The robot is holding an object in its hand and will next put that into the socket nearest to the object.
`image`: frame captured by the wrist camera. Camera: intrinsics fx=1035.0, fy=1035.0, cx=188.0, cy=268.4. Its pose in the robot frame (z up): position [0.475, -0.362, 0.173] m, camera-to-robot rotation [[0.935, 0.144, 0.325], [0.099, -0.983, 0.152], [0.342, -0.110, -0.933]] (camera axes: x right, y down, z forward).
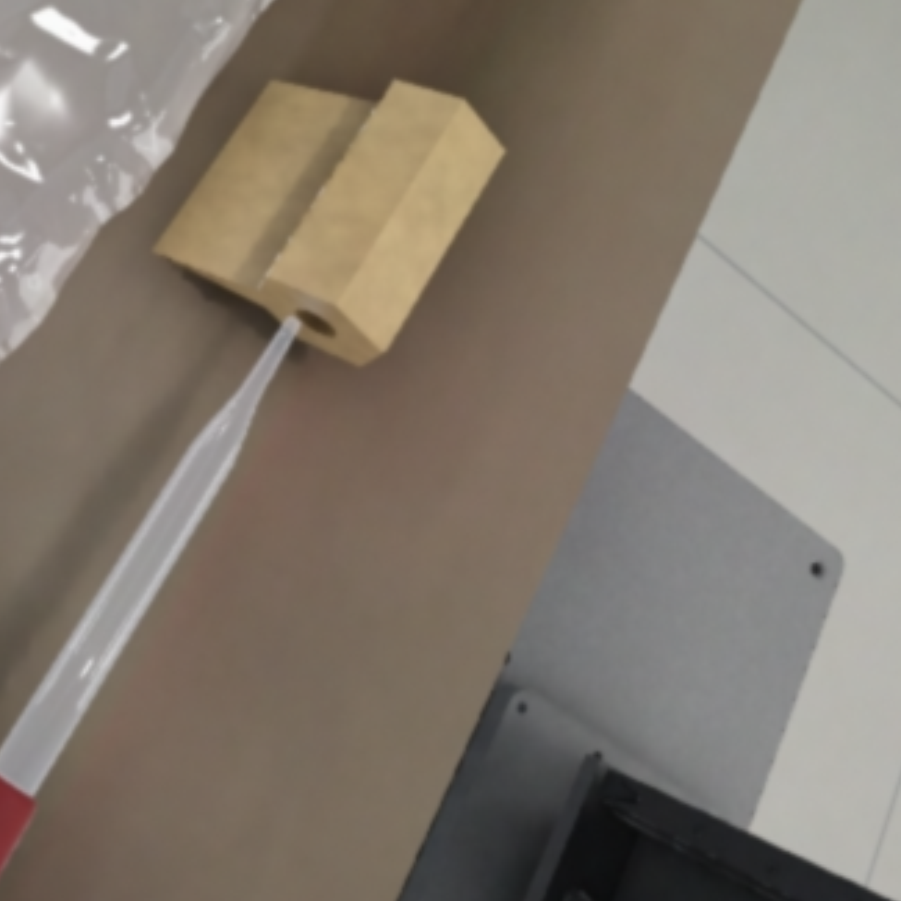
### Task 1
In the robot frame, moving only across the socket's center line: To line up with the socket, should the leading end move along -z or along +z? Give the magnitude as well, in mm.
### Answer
3.2 mm +z
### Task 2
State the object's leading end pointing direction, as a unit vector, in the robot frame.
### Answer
[0.51, 0.85, -0.11]
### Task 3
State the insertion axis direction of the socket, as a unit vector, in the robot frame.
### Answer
[0.48, 0.87, 0.00]
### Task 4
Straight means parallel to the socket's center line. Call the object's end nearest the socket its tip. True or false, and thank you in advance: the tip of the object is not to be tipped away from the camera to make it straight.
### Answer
True
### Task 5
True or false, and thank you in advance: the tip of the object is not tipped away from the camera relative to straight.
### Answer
False
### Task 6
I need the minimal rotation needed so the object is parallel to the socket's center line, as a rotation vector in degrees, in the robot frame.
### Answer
[6, -3, 2]
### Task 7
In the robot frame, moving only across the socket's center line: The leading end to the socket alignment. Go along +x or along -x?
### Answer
+x
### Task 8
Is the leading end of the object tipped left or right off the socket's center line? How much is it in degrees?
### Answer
1 deg left
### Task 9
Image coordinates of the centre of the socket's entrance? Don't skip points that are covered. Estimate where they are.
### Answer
x=315, y=323
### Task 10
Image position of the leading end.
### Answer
x=293, y=321
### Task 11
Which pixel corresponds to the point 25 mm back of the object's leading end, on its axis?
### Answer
x=215, y=448
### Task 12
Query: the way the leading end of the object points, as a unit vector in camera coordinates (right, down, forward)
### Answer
[0.52, -0.75, 0.40]
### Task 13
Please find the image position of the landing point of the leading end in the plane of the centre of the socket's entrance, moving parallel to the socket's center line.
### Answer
x=297, y=316
